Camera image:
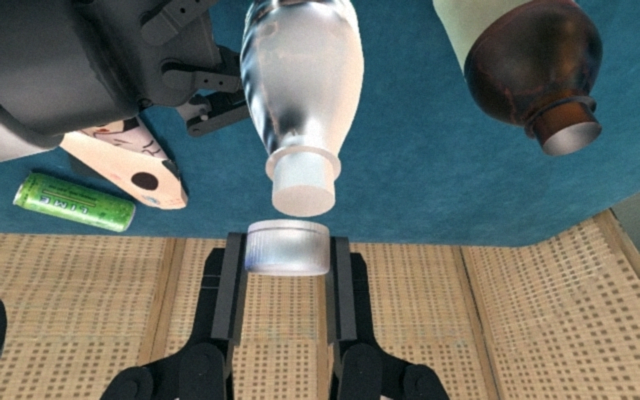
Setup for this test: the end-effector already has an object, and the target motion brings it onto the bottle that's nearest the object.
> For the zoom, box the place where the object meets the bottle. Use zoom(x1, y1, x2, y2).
zoom(220, 150, 370, 300)
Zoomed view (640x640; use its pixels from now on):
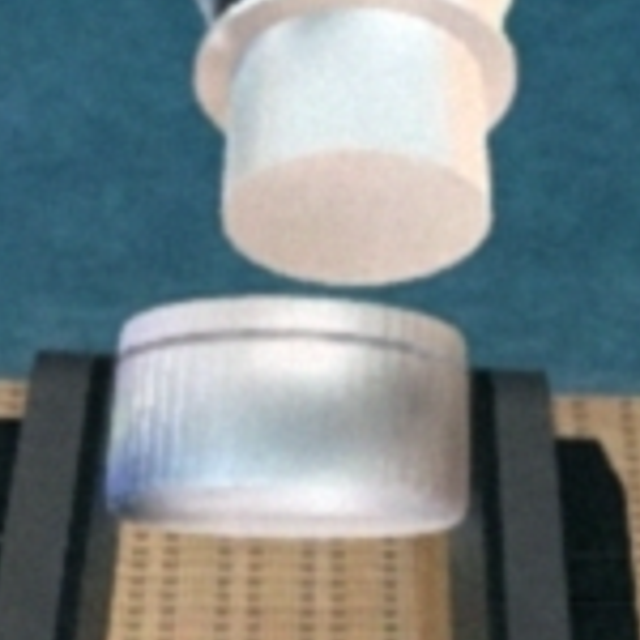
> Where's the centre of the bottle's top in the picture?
(357, 224)
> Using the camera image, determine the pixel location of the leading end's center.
(295, 338)
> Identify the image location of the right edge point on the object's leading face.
(465, 343)
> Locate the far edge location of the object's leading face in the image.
(299, 373)
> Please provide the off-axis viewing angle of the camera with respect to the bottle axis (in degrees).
59.4
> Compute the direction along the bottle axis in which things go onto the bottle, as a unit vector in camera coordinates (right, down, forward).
[-0.03, -0.86, 0.51]
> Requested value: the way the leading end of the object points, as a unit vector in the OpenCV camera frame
[0.01, -0.95, 0.32]
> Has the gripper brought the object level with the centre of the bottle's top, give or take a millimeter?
No
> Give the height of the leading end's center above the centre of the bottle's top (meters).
0.009
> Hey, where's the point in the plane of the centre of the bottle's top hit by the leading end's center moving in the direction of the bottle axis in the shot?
(297, 259)
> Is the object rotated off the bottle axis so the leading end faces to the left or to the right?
Right
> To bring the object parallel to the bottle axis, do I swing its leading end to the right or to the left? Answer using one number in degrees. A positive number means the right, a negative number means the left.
-1.6
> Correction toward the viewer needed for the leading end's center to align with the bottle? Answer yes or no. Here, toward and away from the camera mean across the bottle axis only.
Yes
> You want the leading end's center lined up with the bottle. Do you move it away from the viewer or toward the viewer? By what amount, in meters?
0.007 m toward
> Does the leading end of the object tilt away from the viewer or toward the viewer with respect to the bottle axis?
Toward
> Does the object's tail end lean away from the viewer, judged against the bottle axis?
Yes
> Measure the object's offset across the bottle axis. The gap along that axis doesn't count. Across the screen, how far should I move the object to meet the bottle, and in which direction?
6 mm to the right
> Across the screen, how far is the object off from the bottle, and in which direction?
6 mm to the left
